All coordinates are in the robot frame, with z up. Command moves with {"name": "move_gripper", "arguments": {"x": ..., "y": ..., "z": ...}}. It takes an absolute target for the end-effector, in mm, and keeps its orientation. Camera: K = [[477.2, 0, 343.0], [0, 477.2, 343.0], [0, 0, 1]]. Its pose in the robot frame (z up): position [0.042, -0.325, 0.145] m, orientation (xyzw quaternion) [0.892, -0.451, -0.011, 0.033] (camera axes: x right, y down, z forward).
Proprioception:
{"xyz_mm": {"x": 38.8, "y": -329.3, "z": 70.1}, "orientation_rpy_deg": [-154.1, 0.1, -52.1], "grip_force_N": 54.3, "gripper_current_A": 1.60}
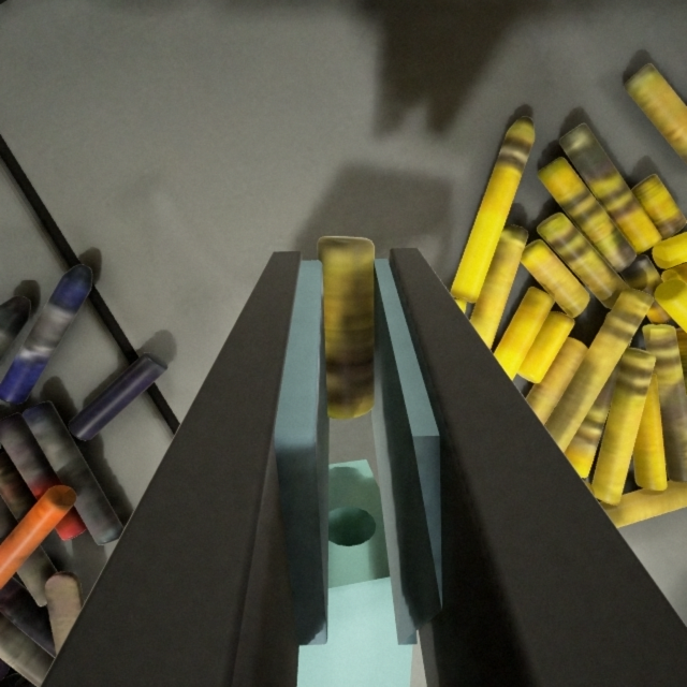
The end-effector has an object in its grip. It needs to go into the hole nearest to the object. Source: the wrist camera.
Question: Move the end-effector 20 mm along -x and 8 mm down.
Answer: {"name": "move_gripper", "arguments": {"x": 18.8, "y": -329.3, "z": 62.1}}

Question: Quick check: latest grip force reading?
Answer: 54.3 N
